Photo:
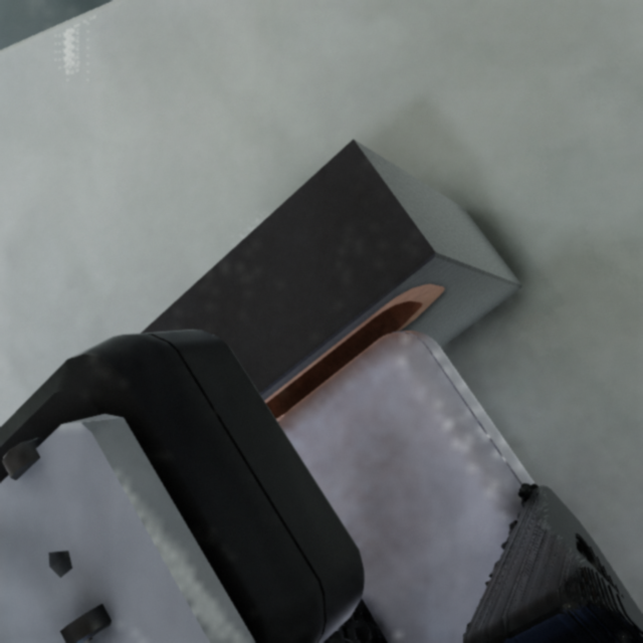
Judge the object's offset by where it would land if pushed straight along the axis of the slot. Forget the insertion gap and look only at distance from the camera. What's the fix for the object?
Move it toward the camera.
